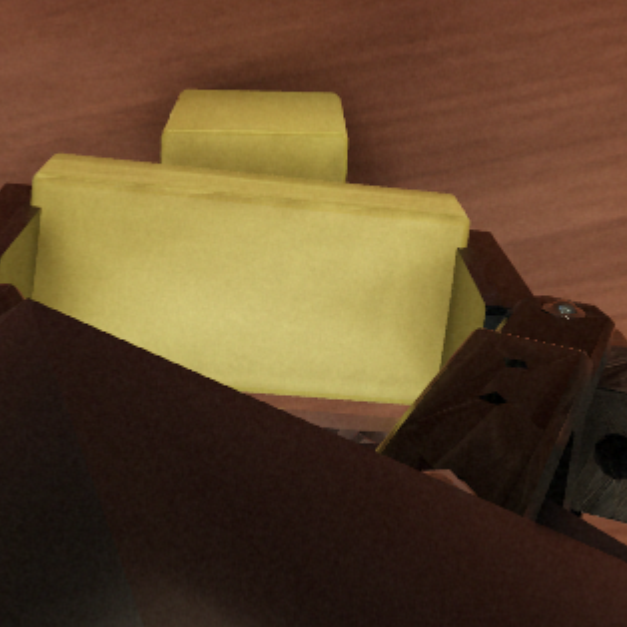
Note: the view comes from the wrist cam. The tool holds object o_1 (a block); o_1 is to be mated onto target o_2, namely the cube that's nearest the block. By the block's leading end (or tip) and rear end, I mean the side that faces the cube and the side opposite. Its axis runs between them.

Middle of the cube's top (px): (251, 219)
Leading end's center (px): (248, 264)
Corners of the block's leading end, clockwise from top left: (52, 150), (456, 192), (431, 371), (36, 337)
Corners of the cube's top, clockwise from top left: (155, 126), (348, 130), (342, 307), (155, 306)
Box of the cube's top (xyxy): [155, 126, 348, 307]
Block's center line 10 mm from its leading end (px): (247, 285)
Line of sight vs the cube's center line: 18.6 degrees
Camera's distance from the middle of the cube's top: 18.0 cm
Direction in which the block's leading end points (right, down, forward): [-0.10, -0.17, 0.98]
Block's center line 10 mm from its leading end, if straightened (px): (246, 289)
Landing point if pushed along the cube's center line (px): (249, 249)

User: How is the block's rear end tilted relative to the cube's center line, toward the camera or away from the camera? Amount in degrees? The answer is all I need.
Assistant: Toward, 3.6 degrees

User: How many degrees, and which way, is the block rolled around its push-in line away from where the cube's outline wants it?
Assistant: 5.3° clockwise.

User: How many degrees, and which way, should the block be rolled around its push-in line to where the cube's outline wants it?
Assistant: 5.3° counterclockwise.

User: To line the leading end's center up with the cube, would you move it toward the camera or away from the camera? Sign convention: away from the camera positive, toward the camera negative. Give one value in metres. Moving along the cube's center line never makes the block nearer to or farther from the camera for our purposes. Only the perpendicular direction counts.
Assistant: -0.0050

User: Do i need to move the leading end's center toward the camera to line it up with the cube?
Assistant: Yes
